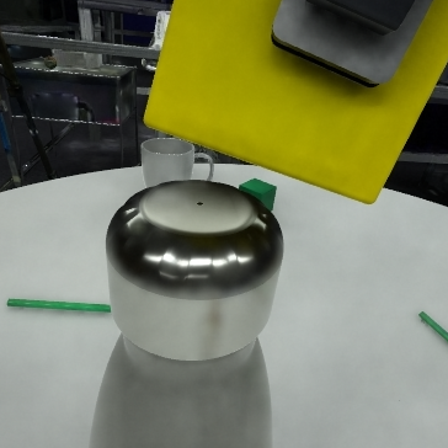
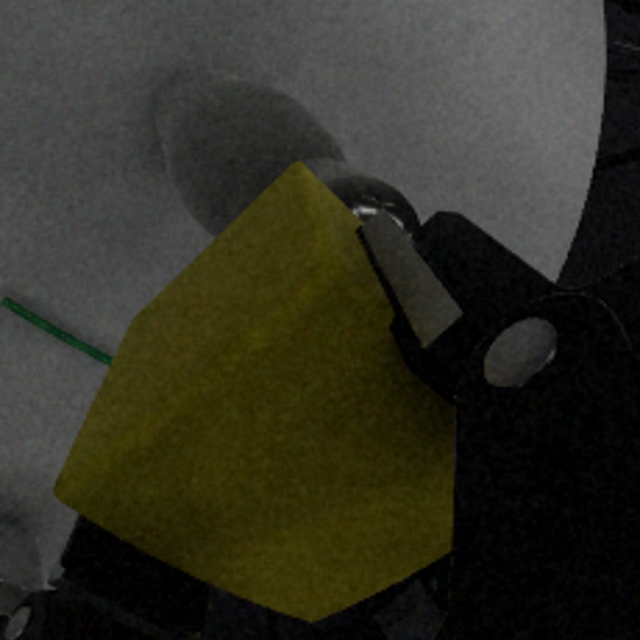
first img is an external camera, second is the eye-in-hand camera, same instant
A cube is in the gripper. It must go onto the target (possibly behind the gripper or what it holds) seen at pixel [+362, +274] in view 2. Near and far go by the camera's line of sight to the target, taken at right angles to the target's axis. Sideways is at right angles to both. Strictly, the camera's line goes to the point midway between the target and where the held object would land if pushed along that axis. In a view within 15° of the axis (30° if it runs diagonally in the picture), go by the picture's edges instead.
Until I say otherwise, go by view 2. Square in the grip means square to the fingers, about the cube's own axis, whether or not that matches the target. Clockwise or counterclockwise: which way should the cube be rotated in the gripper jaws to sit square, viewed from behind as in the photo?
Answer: Clockwise
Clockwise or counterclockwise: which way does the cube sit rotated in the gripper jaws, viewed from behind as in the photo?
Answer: Counterclockwise
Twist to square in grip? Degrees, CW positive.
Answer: +2°
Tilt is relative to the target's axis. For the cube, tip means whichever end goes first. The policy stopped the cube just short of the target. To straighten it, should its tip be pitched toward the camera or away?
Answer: Its tip should be pitched toward the camera.
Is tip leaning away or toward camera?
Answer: away
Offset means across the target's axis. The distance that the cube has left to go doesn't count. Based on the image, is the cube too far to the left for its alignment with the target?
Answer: Yes
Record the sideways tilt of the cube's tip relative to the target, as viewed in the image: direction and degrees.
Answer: Right, 11°
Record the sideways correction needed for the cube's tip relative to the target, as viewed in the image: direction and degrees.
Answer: Left, 11°
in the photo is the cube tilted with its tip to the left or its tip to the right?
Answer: right
